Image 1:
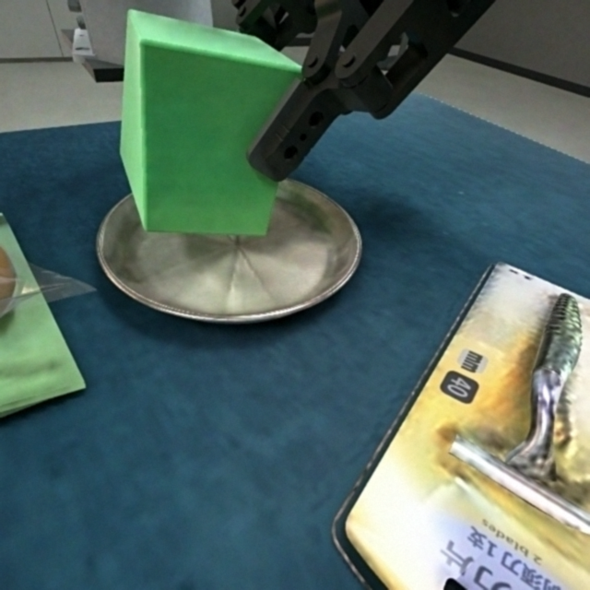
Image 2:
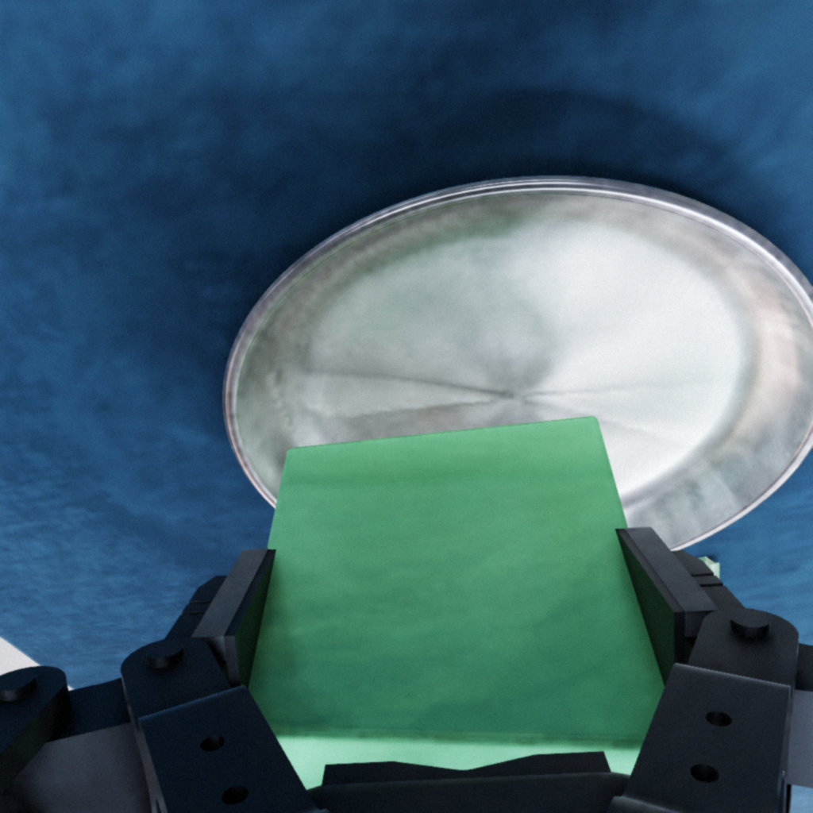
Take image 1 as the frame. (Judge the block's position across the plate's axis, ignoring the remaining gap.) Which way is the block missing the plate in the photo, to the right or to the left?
It's missing it to the left.
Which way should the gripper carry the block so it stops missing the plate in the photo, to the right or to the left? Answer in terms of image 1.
It should carry it to the right.
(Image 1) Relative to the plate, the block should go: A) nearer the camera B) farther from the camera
A
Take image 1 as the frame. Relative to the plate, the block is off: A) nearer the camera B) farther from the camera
B
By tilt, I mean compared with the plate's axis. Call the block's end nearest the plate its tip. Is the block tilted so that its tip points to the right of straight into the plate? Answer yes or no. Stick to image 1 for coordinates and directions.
no
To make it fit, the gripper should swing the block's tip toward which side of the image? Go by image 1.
Right
